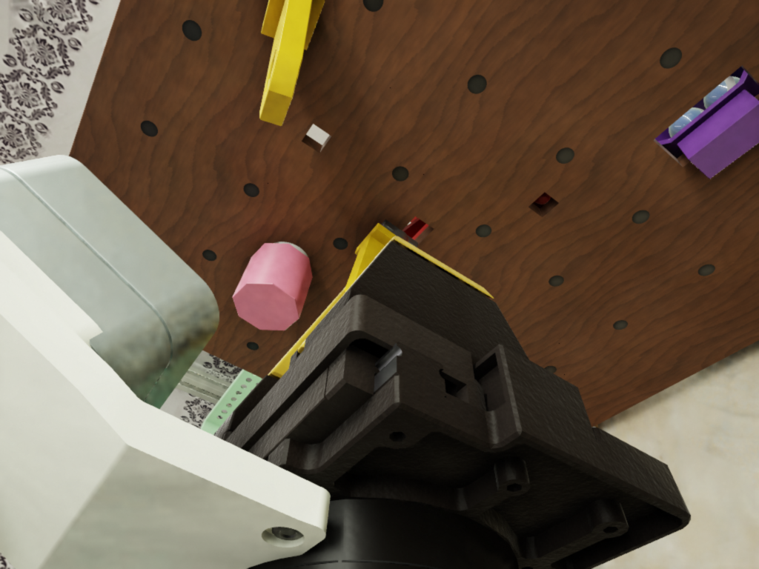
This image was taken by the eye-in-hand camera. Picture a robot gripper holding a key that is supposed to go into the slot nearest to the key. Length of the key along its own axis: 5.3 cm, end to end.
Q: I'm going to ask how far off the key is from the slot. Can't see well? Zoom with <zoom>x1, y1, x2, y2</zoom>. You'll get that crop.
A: <zoom>340, 200, 440, 300</zoom>
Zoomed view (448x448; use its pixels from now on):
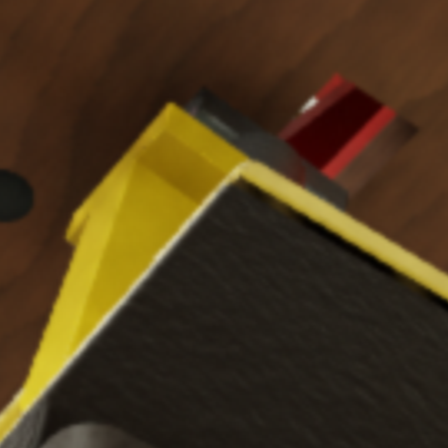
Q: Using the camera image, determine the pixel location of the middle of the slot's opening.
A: [314, 167]
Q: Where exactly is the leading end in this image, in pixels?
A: [264, 153]
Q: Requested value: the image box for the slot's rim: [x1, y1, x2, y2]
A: [212, 72, 419, 255]
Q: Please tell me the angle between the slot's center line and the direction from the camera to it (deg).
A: 36
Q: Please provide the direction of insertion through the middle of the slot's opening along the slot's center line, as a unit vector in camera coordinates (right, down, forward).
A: [0.08, -0.66, 0.75]
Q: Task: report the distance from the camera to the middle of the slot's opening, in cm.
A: 20.6 cm
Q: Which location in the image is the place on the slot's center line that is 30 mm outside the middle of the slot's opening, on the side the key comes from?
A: [302, 394]
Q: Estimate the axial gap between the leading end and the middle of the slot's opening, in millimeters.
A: 2.2
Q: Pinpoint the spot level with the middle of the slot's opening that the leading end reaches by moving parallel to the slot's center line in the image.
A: [265, 138]
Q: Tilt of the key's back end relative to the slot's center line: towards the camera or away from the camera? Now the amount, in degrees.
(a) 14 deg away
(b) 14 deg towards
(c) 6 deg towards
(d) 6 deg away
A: c
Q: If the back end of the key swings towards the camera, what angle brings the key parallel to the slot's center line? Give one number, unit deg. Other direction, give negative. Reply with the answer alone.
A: -6
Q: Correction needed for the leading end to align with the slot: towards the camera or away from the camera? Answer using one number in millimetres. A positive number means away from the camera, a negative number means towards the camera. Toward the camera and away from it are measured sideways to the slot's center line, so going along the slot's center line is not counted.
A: +2.7
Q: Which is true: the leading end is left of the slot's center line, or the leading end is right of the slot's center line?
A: left
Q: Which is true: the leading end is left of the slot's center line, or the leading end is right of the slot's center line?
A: left
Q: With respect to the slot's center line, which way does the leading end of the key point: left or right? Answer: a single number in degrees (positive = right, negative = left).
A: +5
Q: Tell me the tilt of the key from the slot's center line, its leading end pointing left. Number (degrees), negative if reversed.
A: -5
